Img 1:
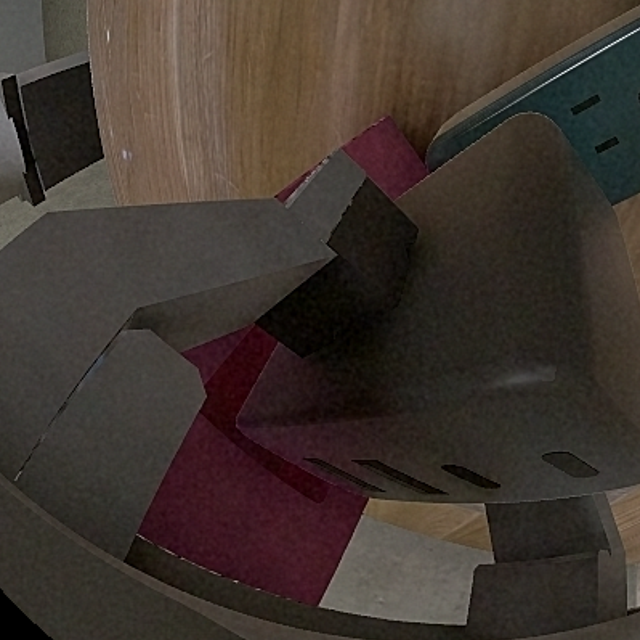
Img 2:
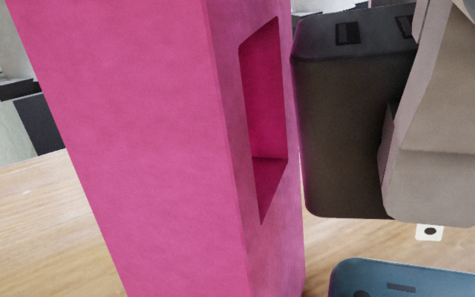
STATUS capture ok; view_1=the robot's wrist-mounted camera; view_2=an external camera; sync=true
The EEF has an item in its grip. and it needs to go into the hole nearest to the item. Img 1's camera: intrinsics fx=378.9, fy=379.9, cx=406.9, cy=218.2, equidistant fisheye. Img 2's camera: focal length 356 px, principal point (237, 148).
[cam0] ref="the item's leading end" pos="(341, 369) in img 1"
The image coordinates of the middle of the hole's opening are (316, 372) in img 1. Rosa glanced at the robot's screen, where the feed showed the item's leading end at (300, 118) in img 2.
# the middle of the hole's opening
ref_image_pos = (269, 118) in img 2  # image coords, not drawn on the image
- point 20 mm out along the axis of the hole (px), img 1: (385, 359)
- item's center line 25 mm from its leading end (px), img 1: (436, 337)
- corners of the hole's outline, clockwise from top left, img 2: (237, 45), (278, 13), (288, 160), (260, 227)
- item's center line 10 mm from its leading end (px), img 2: (341, 116)
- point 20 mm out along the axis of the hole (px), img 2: (348, 120)
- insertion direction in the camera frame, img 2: [-0.93, -0.06, 0.35]
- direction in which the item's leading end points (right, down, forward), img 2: [-0.96, 0.03, 0.28]
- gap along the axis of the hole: 8 mm
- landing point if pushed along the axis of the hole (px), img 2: (269, 117)
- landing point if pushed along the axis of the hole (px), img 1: (315, 373)
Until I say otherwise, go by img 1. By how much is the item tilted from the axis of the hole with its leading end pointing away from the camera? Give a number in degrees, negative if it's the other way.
5
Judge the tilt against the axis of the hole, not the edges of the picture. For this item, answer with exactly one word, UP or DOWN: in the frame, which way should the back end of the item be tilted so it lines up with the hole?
DOWN
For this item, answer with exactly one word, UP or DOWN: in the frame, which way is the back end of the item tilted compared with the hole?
UP
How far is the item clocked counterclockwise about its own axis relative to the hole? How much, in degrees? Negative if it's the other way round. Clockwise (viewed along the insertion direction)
7
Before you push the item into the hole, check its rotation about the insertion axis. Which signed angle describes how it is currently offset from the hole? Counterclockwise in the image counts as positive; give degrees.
+7°
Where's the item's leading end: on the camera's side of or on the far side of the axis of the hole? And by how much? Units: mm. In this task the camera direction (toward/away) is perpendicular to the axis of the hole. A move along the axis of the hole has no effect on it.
0 mm
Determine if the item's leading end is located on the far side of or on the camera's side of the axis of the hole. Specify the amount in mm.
0 mm
